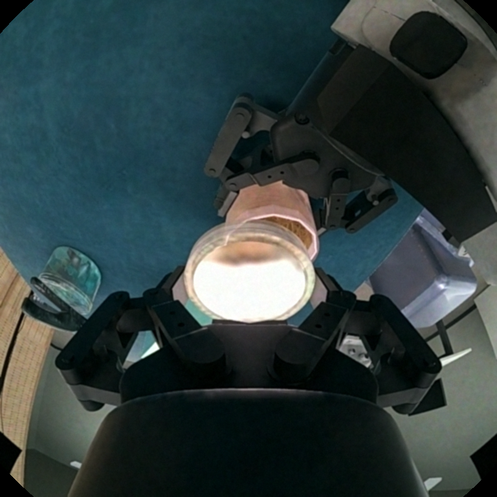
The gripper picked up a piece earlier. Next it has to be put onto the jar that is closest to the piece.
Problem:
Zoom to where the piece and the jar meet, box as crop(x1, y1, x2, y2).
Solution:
crop(130, 160, 350, 380)
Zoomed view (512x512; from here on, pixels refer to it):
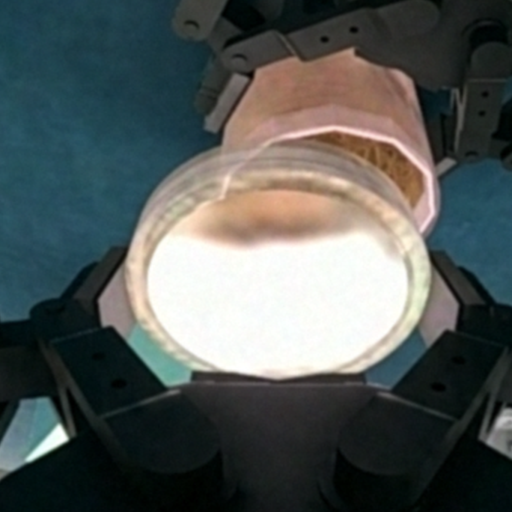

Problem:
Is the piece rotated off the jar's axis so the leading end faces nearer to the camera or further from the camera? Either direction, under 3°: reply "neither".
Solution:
Further

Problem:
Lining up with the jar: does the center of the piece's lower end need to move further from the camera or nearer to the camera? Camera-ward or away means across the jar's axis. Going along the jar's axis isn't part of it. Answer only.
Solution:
Further

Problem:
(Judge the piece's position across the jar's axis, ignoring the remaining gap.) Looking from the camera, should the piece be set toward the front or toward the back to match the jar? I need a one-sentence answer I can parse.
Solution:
It should be set toward the back.

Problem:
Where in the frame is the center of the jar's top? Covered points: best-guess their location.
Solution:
(323, 214)

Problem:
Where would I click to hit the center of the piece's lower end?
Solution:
(277, 264)

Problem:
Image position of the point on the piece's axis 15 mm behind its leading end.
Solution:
(277, 301)

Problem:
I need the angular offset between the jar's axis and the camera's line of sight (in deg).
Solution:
48°

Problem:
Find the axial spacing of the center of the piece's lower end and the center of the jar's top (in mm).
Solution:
29.2 mm

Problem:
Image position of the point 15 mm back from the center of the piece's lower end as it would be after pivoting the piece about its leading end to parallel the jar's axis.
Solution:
(277, 308)
